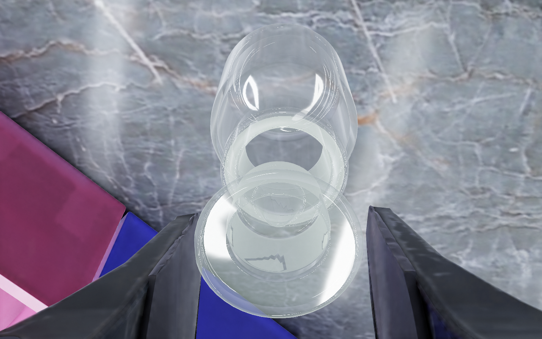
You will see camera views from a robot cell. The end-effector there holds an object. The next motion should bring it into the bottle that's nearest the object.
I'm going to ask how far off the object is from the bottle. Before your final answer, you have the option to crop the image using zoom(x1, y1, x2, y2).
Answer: zoom(140, 80, 340, 280)
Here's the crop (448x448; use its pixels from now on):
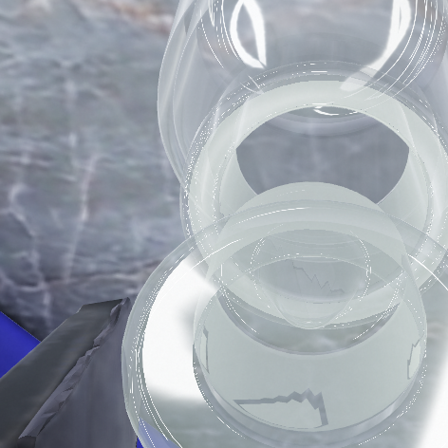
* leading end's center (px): [309, 271]
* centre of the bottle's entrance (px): [323, 206]
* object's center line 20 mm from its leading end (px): [310, 364]

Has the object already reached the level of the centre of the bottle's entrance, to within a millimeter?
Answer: no

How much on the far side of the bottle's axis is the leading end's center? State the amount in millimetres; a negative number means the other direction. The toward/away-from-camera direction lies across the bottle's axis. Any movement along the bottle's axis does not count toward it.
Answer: 4

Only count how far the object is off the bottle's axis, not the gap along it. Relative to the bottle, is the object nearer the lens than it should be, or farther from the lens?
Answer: Farther

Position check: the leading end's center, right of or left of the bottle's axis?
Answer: left

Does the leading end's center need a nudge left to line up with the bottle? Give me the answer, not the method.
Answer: no
